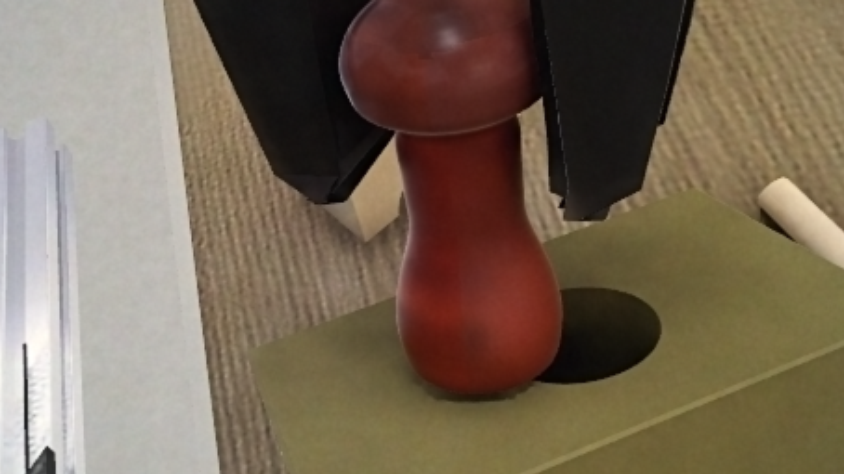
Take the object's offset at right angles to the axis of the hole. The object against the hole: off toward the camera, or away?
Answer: toward the camera

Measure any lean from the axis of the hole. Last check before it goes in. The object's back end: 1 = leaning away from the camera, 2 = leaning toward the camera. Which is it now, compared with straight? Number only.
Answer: 2

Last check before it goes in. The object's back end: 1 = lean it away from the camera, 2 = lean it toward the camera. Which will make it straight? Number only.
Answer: 1

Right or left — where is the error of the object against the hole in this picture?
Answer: Left

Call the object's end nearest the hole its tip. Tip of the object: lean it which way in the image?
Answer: Right
